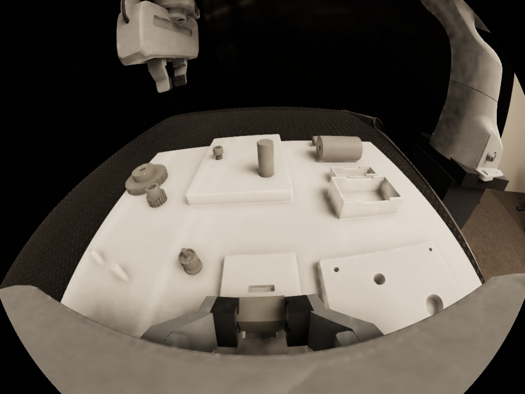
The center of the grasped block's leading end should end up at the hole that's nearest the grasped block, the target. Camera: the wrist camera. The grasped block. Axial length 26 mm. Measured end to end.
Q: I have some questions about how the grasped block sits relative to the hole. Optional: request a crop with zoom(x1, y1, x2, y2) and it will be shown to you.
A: zoom(230, 270, 330, 370)
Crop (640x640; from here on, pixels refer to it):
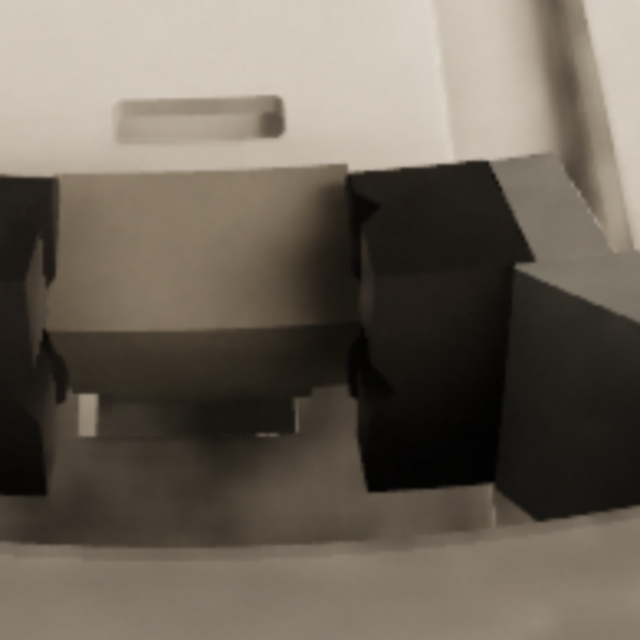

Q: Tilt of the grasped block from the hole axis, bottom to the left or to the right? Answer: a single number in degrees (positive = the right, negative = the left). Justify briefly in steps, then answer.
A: Bottom at [210, 358]
20 mm back along its center line: [204, 278]
If it were straight, that would be at [196, 296]
The difference has a component of 8.2 px to the right
At about 14.07 px/mm, that's 8.2 / 14.07 = 0.6 mm
Its rear end leans asin(0.6 / 20) = 2° that way, so its bottom points to the left
=> -2

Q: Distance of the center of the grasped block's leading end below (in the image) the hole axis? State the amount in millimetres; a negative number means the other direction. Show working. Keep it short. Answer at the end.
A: Bottom at [210, 358], hole at [187, 383]
Gap along the axis ≈ 2.5 mm
Pushed straight in, it lands at [211, 364]
Its miss has a component of 18.5 px toward the top of the picture
Scale that way ≈ 10.51 px/mm
Offset = 18.5 / 10.51 = 1.8 mm
=> -1.8

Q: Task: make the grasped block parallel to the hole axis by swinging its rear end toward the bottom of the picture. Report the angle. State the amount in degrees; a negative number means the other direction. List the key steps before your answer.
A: Bottom at [210, 358]
20 mm back along its center line: [204, 278]
If it were straight, that would be at [196, 296]
The difference has a component of 18.7 px toward the top of the picture
At about 12.68 px/mm, that's 18.7 / 12.68 = 1.5 mm
Its rear end leans asin(1.5 / 20) = 4° that way, so its bottom points toward the bottom of the picture
=> 4

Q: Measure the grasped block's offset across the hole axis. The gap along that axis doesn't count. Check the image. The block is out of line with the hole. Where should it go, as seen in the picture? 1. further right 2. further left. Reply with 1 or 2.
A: 2

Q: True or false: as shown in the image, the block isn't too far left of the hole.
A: True

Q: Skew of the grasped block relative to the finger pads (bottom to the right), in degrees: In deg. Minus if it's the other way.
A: 0

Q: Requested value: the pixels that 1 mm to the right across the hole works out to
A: 11.7

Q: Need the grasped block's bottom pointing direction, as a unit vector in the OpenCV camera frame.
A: [0.02, 0.83, 0.56]

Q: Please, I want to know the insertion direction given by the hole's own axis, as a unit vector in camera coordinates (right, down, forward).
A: [0.05, 0.78, 0.62]

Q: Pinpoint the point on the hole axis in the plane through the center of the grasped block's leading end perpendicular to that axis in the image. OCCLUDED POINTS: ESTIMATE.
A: [185, 377]
